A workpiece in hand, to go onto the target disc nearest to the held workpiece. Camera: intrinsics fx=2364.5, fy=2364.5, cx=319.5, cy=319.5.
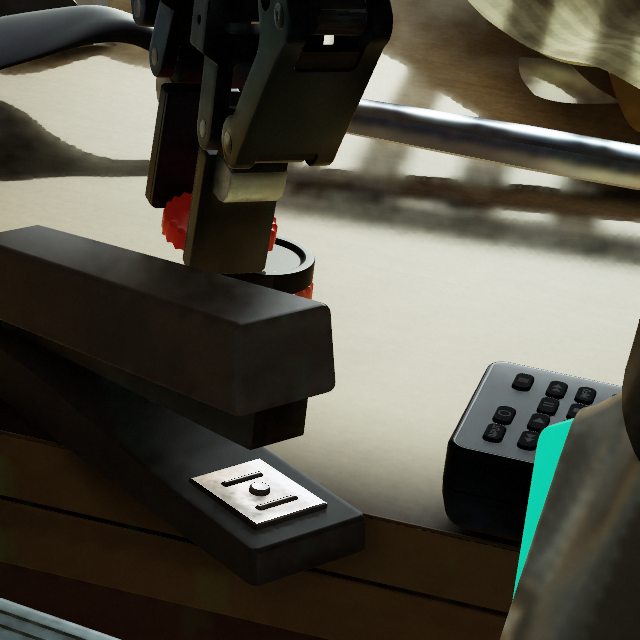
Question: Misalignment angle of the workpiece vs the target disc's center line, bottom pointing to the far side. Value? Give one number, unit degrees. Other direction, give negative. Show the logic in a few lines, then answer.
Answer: Bottom at (217, 236)
10 mm back along its center line: (222, 205)
If it were straight, that would be at (221, 203)
The difference has a component of 1.4 px to the near side
At about 1.3 px/mm, that's 1.4 / 1.3 = 1.1 mm
Its rear end leans asin(1.1 / 10) = 6° that way, so its bottom points to the far side
=> 6
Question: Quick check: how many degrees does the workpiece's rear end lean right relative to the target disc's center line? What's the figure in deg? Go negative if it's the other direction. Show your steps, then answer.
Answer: Bottom at (217, 236)
10 mm back along its center line: (222, 205)
If it were straight, that would be at (221, 203)
The difference has a component of 1.7 px right
At about 3.62 px/mm, that's 1.7 / 3.62 = 0.5 mm
Its rear end leans asin(0.5 / 10) = 3° that way, so its bottom points left
=> 3
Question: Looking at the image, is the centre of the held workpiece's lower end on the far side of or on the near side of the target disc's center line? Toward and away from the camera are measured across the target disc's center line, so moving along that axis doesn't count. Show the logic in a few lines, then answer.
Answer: Bottom at (217, 236), target disc at (258, 252)
Gap along the axis ≈ 5.7 mm
Pushed straight on, it lands at (215, 255)
Its miss has a component of 7.4 px to the near side
Scale that way ≈ 1.35 px/mm
Offset = 7.4 / 1.35 = 5.5 mm
=> near side
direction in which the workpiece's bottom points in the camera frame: [-0.15, 0.85, 0.50]
